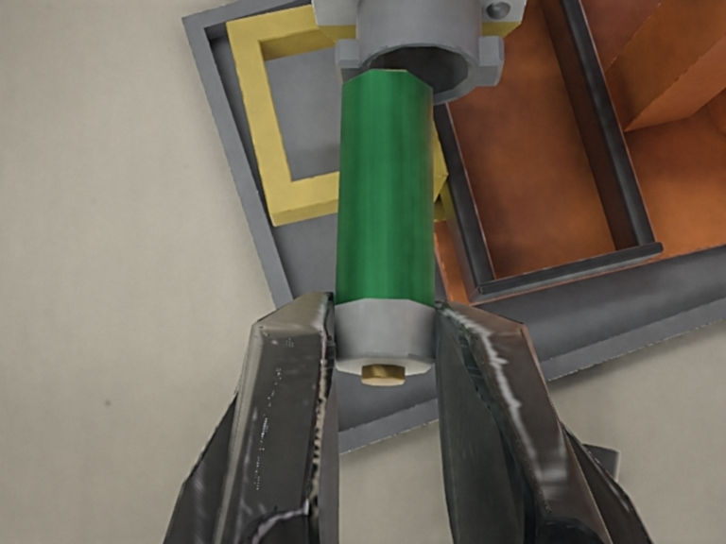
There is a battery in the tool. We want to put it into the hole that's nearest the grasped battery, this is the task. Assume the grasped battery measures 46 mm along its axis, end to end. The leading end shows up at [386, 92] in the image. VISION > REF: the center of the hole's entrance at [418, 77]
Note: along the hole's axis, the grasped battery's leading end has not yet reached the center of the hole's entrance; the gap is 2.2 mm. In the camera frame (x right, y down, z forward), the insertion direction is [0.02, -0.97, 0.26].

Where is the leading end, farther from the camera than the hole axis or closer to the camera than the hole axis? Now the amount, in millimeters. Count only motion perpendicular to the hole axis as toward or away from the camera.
0.5 mm farther
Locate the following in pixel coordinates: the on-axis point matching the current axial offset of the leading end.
[418, 89]
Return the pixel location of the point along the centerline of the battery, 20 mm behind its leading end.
[384, 209]
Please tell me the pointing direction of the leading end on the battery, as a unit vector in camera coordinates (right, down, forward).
[0.02, -0.95, 0.31]
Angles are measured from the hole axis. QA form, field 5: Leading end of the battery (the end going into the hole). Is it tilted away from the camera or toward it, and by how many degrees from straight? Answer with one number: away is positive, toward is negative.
3°
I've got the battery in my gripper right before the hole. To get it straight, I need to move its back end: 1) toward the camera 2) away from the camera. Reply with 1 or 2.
2
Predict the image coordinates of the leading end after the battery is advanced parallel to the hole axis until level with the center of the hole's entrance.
[386, 79]
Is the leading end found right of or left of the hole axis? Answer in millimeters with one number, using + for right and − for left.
-5.1
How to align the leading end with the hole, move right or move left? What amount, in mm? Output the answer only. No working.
5.1 mm right
